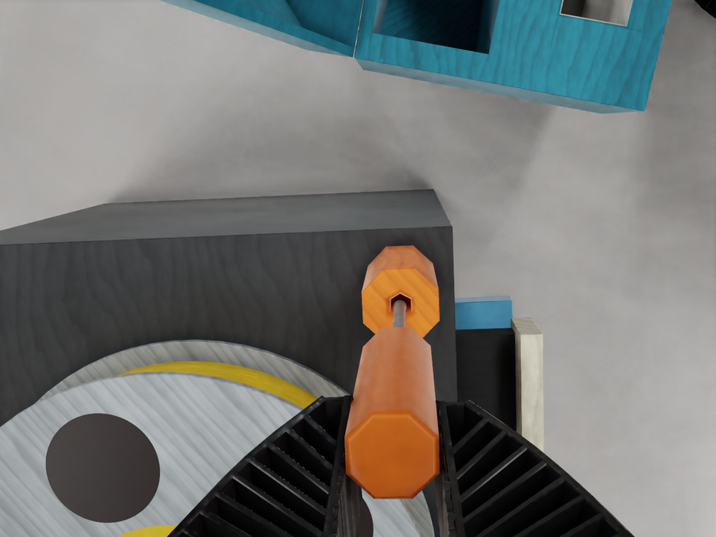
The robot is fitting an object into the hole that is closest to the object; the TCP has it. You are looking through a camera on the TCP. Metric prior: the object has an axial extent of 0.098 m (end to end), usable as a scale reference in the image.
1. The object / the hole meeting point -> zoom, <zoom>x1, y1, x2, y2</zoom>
<zoom>340, 240, 460, 360</zoom>
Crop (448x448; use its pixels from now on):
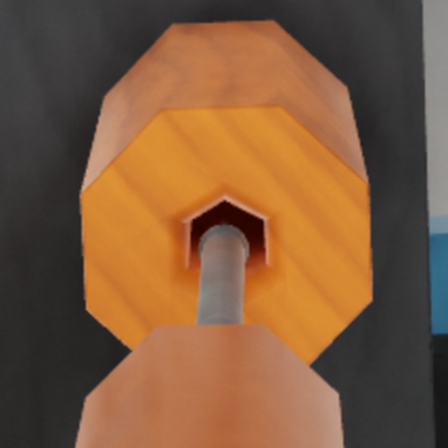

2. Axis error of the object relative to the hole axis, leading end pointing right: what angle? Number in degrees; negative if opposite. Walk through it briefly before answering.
Leading end at (223, 244)
30 mm back along its center line: (217, 355)
If it were straight, that would be at (222, 350)
The difference has a component of 4.4 px left
At about 16.23 px/mm, that's 4.4 / 16.23 = 0.3 mm
Its back end leans asin(0.3 / 30) = 1° that way, so its leading end points right
Answer: 1

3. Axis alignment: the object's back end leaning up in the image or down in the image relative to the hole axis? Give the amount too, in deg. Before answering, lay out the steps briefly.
Leading end at (223, 244)
30 mm back along its center line: (217, 355)
If it were straight, that would be at (222, 350)
The difference has a component of 5.0 px down in the image
At about 15.65 px/mm, that's 5.0 / 15.65 = 0.3 mm
Its back end leans asin(0.3 / 30) = 1° that way, so its leading end points up in the image
Answer: Down, 1 degree

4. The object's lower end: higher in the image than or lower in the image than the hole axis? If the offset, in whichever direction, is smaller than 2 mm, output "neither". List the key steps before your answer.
Leading end at (223, 244), hole at (226, 247)
Gap along the axis ≈ 14.6 mm
Pushed straight in, it lands at (224, 202)
Its miss has a component of 45.2 px up in the image
Scale that way ≈ 12.74 px/mm
Offset = 45.2 / 12.74 = 3.5 mm
Answer: Higher

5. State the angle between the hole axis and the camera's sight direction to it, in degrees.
13 degrees

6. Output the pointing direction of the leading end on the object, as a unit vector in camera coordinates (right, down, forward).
[0.06, -0.19, 0.98]
